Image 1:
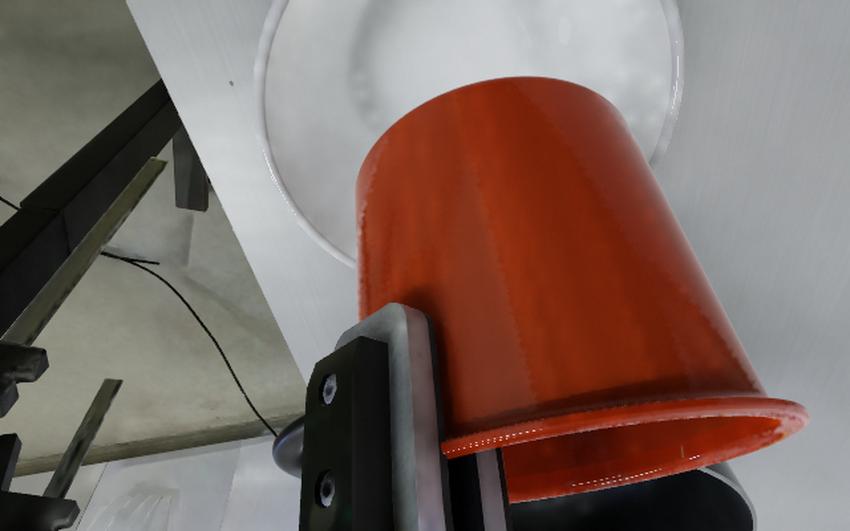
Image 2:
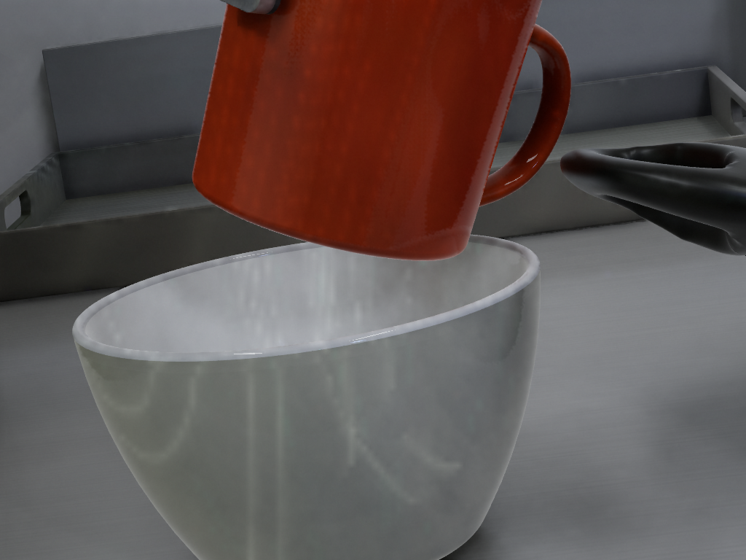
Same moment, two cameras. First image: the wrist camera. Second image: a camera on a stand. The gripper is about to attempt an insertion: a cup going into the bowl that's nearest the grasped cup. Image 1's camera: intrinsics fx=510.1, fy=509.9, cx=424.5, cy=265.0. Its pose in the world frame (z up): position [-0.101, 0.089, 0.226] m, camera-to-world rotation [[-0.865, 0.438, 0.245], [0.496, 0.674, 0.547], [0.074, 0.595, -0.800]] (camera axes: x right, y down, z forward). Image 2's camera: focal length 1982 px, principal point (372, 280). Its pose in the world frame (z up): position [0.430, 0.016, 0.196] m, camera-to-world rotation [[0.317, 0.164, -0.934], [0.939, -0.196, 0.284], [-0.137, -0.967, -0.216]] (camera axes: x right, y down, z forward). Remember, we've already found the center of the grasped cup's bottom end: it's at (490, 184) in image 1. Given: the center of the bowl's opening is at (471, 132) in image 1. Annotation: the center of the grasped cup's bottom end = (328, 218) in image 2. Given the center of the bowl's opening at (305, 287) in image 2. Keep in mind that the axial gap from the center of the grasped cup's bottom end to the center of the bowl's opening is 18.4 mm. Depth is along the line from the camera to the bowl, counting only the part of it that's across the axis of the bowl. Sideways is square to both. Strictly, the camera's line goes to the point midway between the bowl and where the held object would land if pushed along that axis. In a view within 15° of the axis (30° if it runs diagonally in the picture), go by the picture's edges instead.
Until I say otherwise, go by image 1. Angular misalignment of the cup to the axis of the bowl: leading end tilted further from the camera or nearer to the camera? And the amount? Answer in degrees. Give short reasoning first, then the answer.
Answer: Leading end at (490, 184)
50 mm back along its center line: (529, 343)
If it were straight, that would be at (532, 294)
The difference has a component of 56.8 px further from the camera
At about 3.15 px/mm, that's 56.8 / 3.15 = 18.0 mm
Its tail end leans asin(18.0 / 50) = 21° that way, so its leading end points nearer to the camera
Answer: 21° nearer
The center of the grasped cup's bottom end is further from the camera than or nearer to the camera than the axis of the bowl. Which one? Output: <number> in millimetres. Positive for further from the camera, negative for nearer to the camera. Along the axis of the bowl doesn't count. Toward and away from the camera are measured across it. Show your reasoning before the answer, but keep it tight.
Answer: Image 1: leading end at (490, 184), bowl at (471, 132)
Image 2: leading end at (328, 218), bowl at (305, 287)
Let g be the gap along the axis, d the offset away from image 1's camera, and s the offset to the right in image 1
s ≈ -0.2 mm
In image 1 it looks 15.8 mm out along the axis: 0.4 g + 0.91 d = 15.8
In image 2 it looks 18.2 mm out along the axis: 0.98 g + 0.03 d + 0.21 s = 18.2
Solving: g = 18.3 mm, d = 9.3 mm
Answer: 9.3
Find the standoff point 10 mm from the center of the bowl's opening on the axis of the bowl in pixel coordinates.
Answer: (476, 145)
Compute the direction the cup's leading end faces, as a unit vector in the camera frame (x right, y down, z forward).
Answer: [-0.12, -0.85, 0.52]
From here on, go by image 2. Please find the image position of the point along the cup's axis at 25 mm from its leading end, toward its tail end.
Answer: (349, 131)
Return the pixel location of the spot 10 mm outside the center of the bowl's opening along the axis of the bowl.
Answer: (300, 252)
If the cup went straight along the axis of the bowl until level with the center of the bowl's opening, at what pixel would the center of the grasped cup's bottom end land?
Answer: (337, 282)
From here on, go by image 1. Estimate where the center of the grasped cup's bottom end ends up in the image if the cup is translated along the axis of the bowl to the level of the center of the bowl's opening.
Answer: (480, 157)
